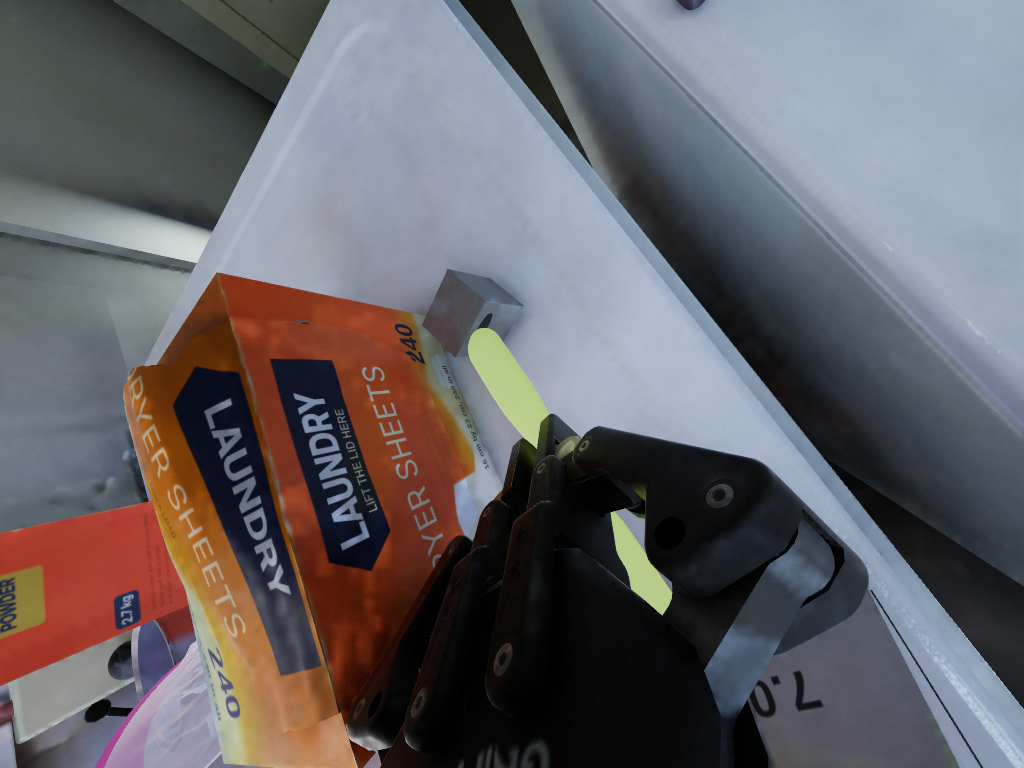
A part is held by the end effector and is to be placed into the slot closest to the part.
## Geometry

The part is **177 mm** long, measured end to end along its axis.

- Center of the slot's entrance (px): (481, 330)
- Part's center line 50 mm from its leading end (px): (524, 409)
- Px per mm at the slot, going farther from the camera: 0.9
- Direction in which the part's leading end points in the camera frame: [-0.52, -0.80, 0.31]
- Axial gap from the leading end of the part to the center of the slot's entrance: 1.7 mm
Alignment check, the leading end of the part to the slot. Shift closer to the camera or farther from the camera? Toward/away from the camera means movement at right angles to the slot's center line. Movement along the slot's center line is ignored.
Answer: Farther
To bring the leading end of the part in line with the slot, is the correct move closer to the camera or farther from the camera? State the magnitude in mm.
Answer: Farther, 6.9 mm
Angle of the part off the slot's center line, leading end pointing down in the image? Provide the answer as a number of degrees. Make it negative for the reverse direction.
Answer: -13
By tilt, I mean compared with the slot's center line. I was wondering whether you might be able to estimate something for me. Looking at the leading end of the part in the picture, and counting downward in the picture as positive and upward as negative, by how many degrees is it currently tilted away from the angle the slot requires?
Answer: -13°
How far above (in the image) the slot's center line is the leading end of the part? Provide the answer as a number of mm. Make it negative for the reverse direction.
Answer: -3.3
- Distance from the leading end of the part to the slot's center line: 7.6 mm
